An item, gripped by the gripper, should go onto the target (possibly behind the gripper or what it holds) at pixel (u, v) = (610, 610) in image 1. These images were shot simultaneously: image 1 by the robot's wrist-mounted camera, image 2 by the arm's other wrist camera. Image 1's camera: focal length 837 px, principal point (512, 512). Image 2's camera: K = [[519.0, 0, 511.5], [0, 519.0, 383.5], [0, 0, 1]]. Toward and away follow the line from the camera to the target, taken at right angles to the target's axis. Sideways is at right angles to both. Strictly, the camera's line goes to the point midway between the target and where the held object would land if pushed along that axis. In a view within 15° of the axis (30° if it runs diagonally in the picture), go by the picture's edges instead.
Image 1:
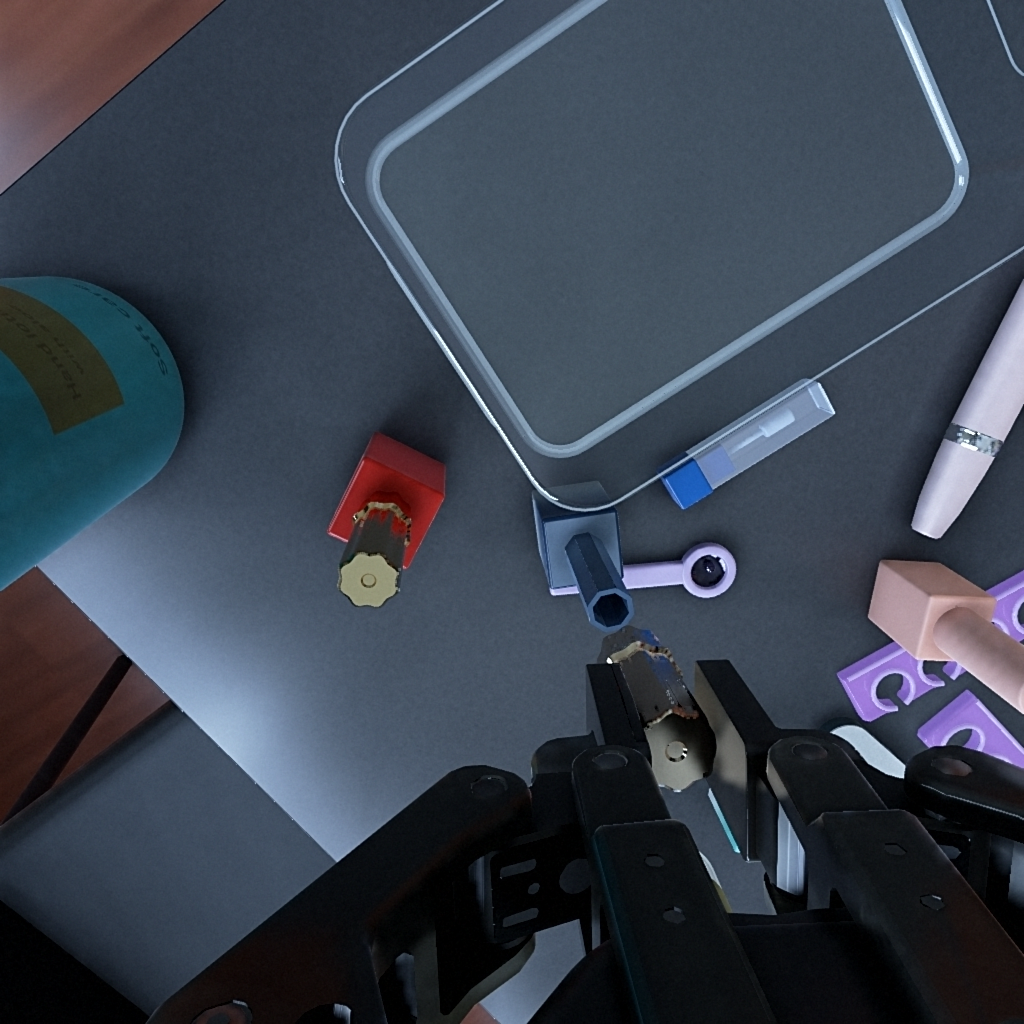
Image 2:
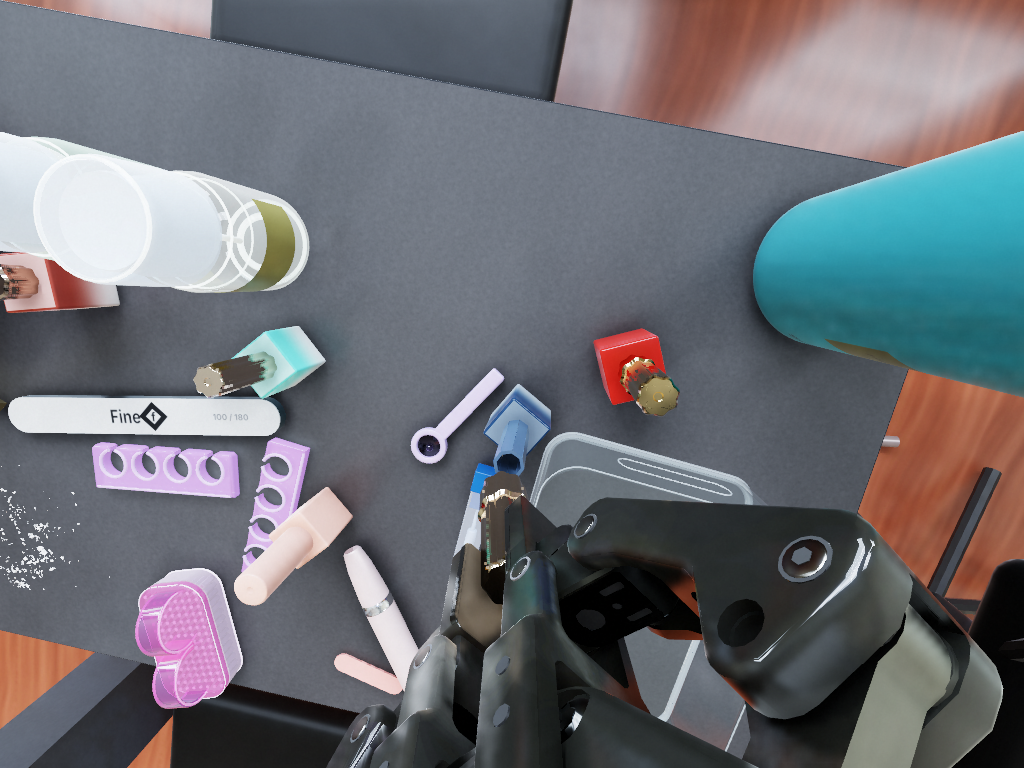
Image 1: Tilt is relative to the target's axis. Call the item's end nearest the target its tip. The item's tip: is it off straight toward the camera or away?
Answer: Away, by 9°.
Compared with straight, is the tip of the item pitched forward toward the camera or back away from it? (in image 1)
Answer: The tip is pitched back away from the camera.
